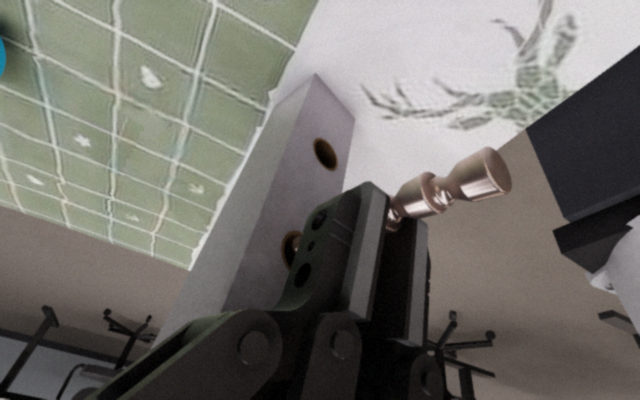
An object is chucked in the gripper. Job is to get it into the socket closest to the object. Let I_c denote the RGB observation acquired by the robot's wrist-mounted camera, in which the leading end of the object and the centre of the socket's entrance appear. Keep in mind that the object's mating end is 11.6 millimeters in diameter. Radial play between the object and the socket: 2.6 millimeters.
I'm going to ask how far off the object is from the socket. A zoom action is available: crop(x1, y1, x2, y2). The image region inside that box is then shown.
crop(250, 190, 350, 290)
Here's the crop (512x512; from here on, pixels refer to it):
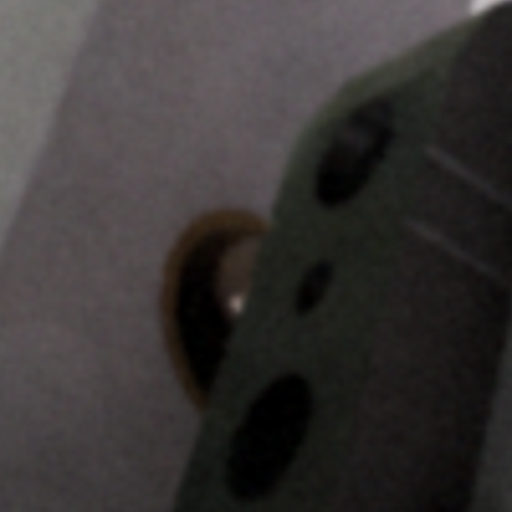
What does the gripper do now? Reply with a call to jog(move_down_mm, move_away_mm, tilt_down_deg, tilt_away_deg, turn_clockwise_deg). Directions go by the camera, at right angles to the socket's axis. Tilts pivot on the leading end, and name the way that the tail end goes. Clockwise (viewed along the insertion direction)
jog(2.6, 0.3, 0, 12, 0)
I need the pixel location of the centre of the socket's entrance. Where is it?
(255, 328)
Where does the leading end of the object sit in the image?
(257, 292)
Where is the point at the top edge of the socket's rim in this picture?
(218, 228)
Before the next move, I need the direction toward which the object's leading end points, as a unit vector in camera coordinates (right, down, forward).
[-0.60, 0.33, 0.73]
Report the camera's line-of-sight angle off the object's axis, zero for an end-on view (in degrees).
36.4°
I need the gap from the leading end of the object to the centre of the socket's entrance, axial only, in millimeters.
2 mm
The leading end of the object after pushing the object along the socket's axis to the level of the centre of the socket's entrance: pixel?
(241, 298)
